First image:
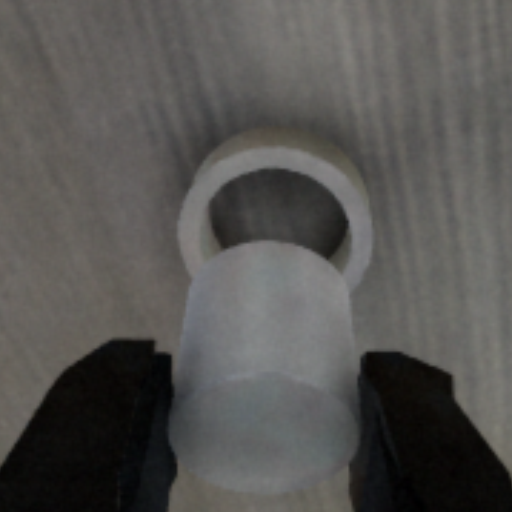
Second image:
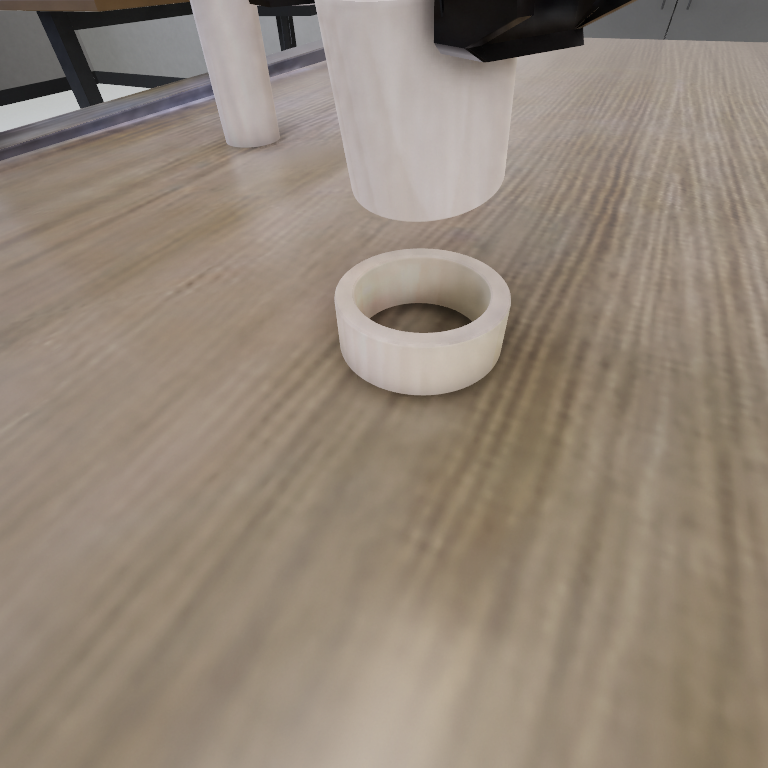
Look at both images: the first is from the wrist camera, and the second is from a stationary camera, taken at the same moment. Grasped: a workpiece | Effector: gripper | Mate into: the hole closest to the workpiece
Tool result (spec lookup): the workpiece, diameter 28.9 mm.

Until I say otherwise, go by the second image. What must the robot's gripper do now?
Tilt the workpiece's tail end 5° right and 11° away from the camera, pivoting on its leading end. Then slide it straight in.
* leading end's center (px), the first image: (269, 305)
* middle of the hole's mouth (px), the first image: (275, 242)
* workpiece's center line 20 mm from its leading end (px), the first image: (266, 389)
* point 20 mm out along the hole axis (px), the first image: (268, 288)
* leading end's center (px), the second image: (426, 176)
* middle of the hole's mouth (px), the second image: (421, 289)
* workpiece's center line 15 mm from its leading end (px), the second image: (422, 87)
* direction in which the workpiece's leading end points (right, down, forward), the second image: [0.12, 0.57, 0.82]
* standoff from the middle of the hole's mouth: 25.3 mm
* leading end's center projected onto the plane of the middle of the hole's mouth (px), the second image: (421, 290)
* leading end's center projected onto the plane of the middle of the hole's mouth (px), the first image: (277, 244)
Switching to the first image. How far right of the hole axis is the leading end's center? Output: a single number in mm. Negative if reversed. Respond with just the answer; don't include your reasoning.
0.5
